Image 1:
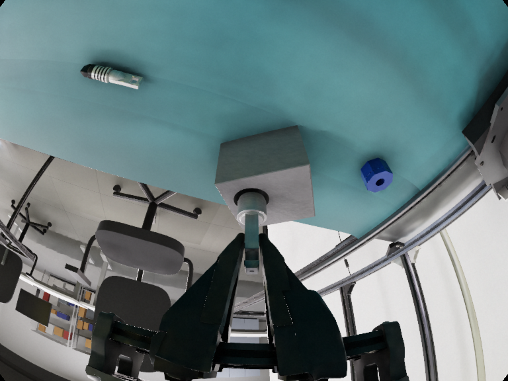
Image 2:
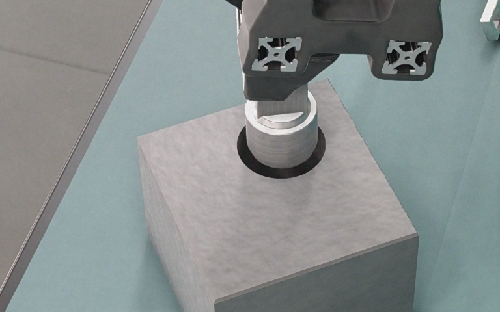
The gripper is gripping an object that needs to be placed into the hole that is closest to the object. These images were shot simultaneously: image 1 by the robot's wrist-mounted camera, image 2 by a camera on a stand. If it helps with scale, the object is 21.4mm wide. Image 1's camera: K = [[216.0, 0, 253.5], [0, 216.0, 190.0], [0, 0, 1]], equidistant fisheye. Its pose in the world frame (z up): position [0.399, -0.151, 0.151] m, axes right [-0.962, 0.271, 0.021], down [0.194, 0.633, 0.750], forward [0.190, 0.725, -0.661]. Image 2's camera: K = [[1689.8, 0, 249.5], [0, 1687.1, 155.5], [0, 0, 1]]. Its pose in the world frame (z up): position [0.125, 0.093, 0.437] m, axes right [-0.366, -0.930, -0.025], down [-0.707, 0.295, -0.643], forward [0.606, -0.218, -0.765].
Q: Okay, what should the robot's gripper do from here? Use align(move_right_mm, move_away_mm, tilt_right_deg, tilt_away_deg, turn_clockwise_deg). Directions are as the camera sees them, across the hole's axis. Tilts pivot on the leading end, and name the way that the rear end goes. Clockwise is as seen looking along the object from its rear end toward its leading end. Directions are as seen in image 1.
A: align(-0.3, 0.3, 1, -1, 0)

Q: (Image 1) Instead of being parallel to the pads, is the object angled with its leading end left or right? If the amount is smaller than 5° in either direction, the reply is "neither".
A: neither
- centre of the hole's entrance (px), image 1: (251, 200)
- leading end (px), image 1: (251, 200)
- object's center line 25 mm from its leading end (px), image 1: (251, 228)
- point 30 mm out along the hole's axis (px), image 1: (252, 234)
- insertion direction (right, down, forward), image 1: [-0.02, -0.75, 0.66]
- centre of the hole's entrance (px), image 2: (281, 144)
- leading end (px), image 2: (282, 144)
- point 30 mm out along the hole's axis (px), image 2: (280, 77)
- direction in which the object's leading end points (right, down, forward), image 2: [0.04, 0.65, 0.76]
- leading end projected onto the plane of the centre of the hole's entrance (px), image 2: (282, 145)
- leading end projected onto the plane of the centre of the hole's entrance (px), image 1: (251, 199)
